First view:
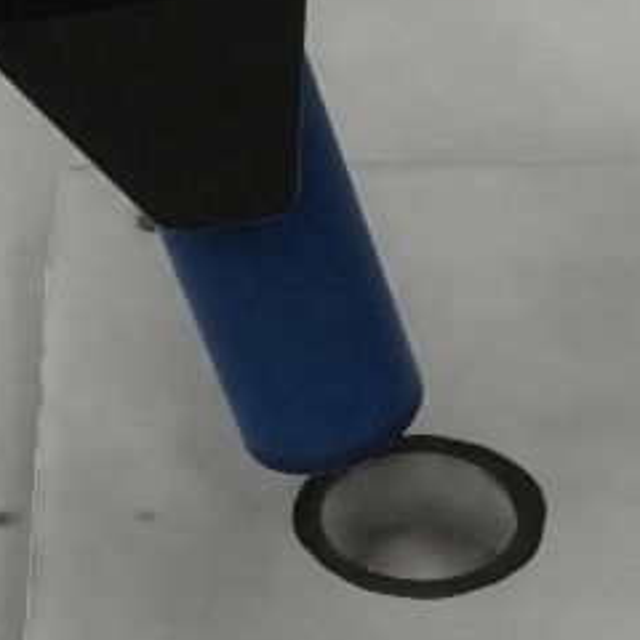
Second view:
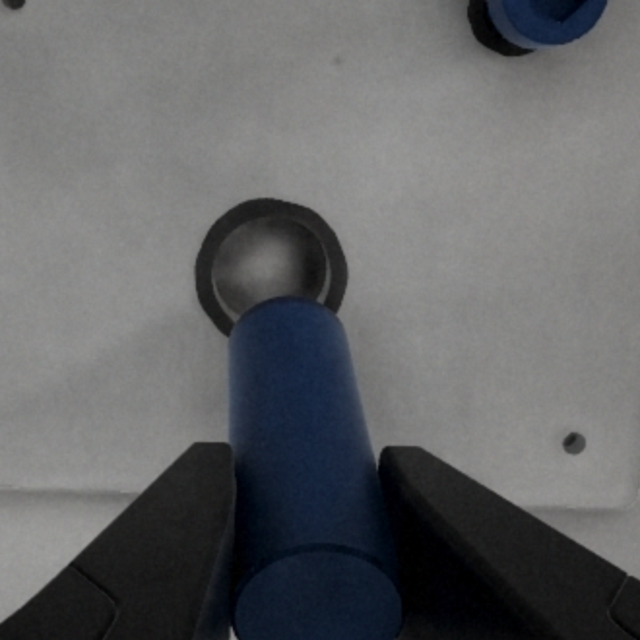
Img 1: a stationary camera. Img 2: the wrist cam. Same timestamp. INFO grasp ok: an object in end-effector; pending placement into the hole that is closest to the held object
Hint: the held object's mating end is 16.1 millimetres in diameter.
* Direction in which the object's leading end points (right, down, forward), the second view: [0.01, -0.47, 0.89]
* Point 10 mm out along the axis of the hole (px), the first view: (422,424)
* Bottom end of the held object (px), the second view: (287,348)
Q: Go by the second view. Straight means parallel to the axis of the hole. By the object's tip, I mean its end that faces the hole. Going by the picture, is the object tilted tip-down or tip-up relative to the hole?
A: tip-up
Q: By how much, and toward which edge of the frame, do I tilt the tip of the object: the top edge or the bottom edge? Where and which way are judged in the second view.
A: 17° toward the bottom edge
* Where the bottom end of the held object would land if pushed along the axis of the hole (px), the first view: (331,531)
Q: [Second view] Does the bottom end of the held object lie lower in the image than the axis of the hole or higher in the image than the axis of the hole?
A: Lower
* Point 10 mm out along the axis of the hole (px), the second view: (274,287)
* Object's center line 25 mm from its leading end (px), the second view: (300,456)
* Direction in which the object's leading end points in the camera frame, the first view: [0.26, 0.78, 0.58]
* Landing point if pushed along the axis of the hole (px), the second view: (283,329)
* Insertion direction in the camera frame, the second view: [0.02, -0.19, 0.98]
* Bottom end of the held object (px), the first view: (333,413)
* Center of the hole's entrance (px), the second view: (271,276)
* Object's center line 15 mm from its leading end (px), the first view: (283,278)
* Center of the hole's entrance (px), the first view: (419,514)
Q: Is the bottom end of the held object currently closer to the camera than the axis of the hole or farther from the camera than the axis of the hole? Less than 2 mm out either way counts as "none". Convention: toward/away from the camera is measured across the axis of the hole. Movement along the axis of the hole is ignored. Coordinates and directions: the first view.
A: Closer
